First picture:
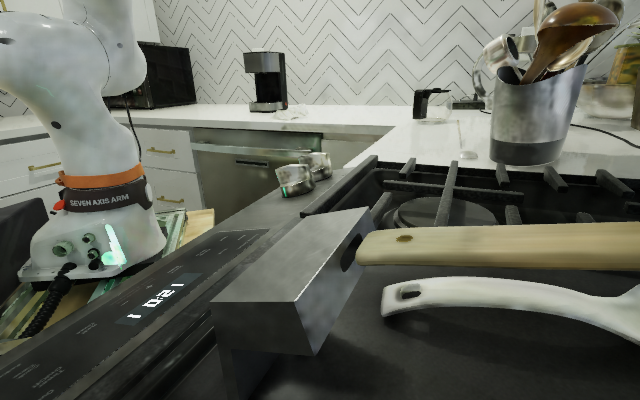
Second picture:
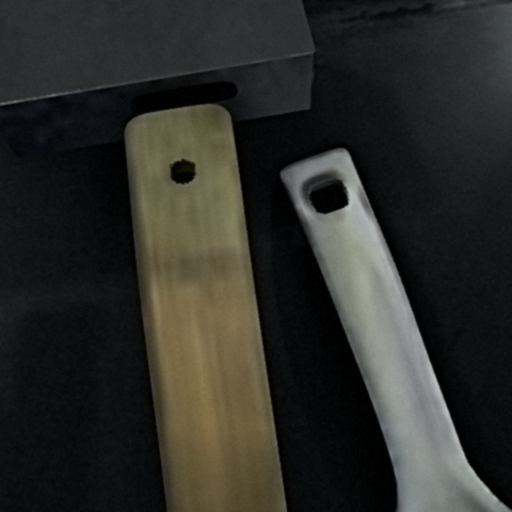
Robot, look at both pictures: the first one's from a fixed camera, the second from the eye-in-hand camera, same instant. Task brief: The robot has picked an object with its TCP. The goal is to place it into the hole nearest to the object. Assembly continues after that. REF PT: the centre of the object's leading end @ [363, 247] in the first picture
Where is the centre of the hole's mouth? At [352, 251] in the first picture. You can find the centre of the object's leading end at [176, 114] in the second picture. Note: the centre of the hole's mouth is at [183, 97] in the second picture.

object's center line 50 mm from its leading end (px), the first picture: [496, 243]
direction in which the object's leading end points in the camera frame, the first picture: [-0.87, 0.09, 0.49]
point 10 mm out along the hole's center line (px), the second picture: [188, 129]
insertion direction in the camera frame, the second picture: [-0.16, -0.90, 0.41]
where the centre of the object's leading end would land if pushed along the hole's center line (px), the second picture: [172, 92]
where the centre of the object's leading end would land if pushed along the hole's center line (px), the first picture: [348, 248]
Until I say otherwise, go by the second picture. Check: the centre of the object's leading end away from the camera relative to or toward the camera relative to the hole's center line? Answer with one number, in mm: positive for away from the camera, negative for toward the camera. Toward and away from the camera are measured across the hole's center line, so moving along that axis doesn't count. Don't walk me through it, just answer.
-2.5
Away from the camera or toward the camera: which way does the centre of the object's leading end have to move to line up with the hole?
away
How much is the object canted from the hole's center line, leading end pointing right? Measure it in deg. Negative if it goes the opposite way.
0.8
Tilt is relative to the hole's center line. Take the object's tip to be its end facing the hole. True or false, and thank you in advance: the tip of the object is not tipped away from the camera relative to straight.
True
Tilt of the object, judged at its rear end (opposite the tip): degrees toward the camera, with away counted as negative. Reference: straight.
-3.7°
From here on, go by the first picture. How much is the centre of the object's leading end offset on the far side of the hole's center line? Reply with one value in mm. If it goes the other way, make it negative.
-3.2
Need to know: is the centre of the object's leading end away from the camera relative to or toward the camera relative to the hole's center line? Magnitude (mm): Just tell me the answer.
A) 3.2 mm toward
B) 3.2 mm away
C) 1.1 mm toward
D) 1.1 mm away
A
